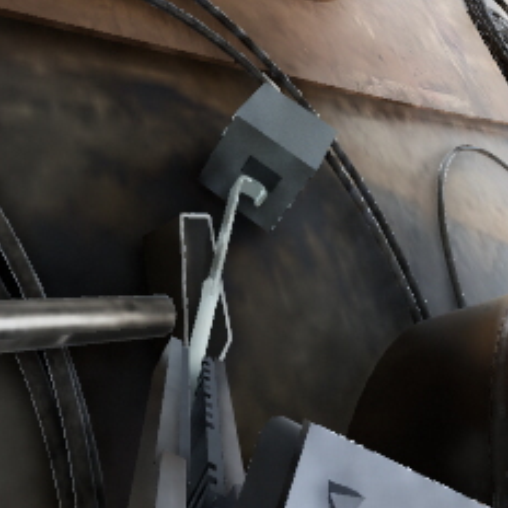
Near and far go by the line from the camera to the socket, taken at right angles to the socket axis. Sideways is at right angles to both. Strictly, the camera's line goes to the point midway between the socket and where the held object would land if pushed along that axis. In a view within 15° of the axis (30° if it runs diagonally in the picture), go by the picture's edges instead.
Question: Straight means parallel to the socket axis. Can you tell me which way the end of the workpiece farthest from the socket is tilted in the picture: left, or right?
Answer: Right
